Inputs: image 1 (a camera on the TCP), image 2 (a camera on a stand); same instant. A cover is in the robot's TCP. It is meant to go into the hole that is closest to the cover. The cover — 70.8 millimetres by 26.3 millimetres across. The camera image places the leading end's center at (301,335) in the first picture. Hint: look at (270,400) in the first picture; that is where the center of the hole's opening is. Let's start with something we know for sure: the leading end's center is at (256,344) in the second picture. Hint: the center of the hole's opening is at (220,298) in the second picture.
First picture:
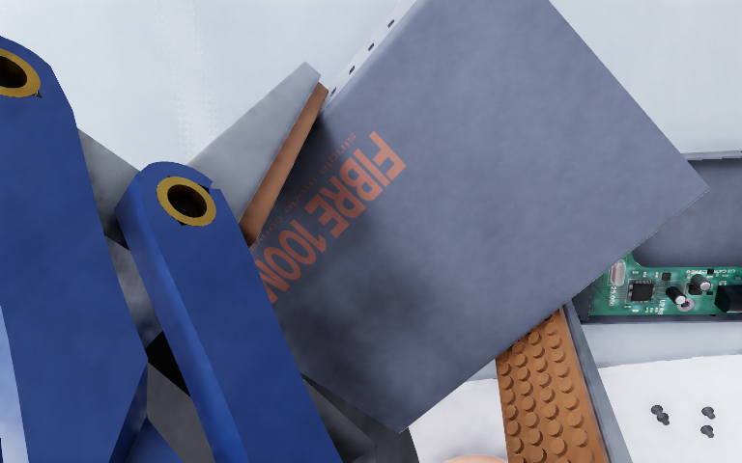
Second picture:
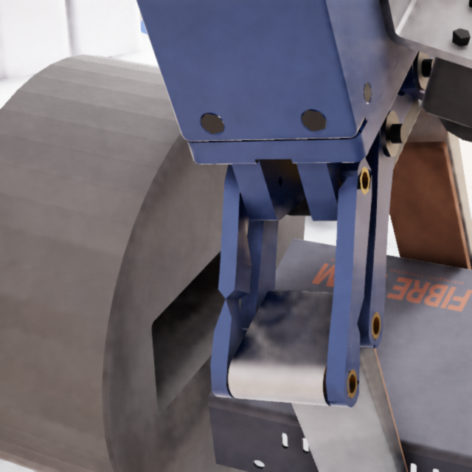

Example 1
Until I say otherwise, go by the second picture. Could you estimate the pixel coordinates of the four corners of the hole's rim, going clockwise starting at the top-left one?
(274,193), (275,278), (158,417), (151,324)
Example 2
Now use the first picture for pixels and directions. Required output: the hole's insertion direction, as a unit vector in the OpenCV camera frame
[-0.73, 0.61, 0.31]
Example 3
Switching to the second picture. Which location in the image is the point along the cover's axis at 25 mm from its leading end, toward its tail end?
(338,361)
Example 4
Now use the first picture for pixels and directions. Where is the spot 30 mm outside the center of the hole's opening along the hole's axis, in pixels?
(357,334)
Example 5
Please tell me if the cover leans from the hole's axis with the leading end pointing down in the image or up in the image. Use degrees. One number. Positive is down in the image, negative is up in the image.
5
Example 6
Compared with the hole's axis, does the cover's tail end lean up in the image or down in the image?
Up
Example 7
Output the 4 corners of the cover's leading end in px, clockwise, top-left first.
(203,237), (394,367), (400,435), (170,291)
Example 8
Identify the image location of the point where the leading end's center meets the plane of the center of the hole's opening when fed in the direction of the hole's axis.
(277,355)
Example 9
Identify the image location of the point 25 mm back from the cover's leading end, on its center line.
(363,276)
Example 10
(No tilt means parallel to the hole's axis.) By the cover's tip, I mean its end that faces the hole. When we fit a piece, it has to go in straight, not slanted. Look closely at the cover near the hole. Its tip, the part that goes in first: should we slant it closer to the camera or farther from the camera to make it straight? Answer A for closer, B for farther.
A
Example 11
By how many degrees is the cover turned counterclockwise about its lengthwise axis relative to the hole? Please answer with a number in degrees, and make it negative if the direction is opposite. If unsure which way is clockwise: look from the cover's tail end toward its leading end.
8
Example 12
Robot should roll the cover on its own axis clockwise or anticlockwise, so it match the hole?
clockwise
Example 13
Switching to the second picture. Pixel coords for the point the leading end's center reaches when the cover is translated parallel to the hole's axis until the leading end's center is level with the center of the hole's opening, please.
(226,336)
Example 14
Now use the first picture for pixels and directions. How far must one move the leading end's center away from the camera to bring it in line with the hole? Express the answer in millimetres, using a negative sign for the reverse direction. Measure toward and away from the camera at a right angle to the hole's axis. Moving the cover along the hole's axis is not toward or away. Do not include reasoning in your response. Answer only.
-13.4
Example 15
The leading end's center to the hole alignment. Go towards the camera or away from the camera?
Towards
